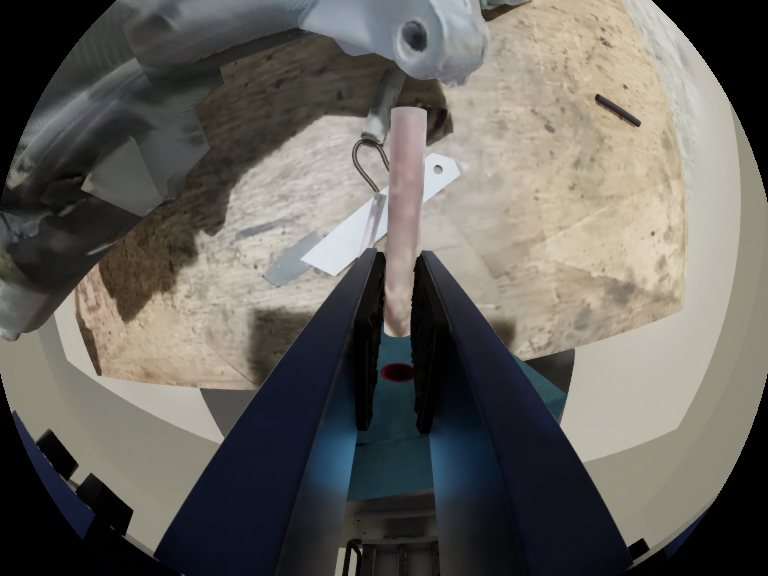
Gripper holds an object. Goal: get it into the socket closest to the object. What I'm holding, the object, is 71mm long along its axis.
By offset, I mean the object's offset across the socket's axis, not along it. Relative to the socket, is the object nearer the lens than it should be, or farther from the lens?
Farther
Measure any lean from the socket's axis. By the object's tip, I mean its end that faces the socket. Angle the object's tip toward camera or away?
toward
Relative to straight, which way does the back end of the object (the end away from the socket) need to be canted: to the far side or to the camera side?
Far side
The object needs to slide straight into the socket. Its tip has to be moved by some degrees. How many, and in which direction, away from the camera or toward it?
8 degrees, toward the camera.
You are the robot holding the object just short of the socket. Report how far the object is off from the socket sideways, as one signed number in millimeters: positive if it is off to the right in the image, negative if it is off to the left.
-1.6 mm
